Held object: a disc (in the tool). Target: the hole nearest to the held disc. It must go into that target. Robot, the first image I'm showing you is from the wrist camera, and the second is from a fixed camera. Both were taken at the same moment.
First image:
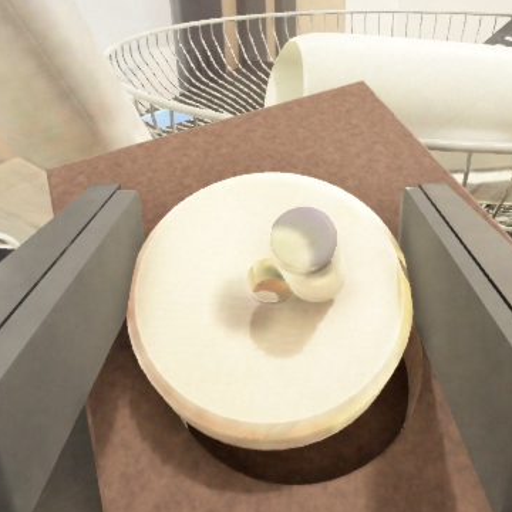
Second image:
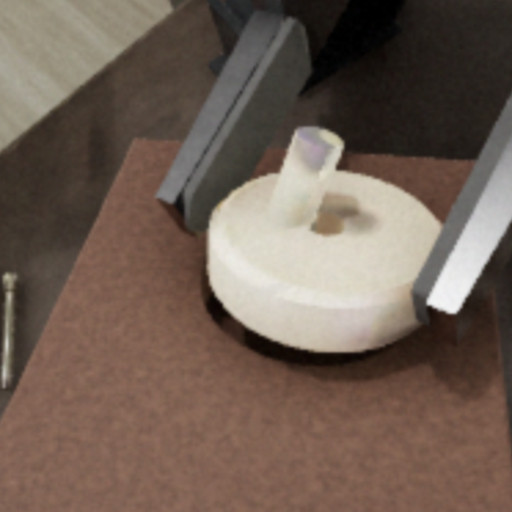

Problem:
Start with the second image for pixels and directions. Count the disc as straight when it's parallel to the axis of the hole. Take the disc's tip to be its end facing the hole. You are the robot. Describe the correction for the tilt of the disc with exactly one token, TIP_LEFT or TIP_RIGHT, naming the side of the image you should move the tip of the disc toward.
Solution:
TIP_RIGHT

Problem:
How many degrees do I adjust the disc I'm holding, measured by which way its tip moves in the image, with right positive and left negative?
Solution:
2°

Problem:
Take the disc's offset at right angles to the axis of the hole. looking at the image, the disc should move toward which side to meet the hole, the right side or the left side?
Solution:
the left side

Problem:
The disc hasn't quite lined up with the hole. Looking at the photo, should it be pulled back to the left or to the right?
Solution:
It should be pulled back to the left.

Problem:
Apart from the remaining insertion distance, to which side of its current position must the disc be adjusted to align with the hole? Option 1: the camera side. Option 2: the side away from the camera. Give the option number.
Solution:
2

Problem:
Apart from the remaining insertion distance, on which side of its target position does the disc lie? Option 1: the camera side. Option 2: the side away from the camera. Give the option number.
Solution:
1

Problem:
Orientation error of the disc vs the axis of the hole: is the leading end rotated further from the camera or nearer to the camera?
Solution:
nearer
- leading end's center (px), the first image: [272, 312]
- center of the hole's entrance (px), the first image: [294, 342]
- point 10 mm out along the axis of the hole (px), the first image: [294, 313]
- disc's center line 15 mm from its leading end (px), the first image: [270, 270]
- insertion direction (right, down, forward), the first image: [0.01, 0.66, 0.75]
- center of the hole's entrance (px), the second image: [307, 280]
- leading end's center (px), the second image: [318, 277]
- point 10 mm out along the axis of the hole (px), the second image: [310, 242]
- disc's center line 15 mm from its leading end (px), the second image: [327, 211]
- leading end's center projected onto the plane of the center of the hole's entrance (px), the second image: [316, 296]
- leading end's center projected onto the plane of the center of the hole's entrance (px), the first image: [273, 327]
